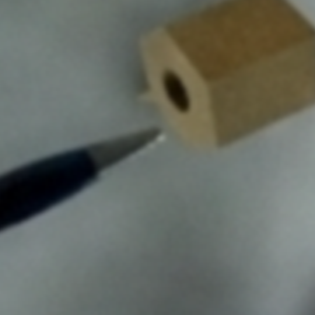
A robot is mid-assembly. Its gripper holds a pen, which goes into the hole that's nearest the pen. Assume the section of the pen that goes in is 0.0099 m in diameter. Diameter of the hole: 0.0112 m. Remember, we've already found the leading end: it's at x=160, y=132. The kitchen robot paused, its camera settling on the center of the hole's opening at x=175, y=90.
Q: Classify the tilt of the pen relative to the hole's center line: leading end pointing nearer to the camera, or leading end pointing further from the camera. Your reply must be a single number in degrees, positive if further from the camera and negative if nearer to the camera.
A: 2
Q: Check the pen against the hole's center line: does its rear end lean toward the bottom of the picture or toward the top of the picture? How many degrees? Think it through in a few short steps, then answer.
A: Leading end at x=160, y=132
30 mm back along its center line: x=44, y=181
If it were straight, that would be at x=44, y=185
The difference has a component of 3.4 px toward the top of the picture
At about 4.56 px/mm, that's 3.4 / 4.56 = 0.7 mm
Its rear end leans asin(0.7 / 30) = 1° that way, so its leading end points toward the bottom of the picture
=> up, 1 deg
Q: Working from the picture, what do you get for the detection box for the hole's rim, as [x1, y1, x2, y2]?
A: [162, 68, 189, 112]
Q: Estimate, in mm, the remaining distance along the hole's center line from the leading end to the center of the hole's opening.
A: 7.1 mm
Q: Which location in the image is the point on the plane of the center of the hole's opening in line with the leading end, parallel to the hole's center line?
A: x=186, y=121
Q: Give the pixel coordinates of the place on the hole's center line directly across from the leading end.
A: x=149, y=101
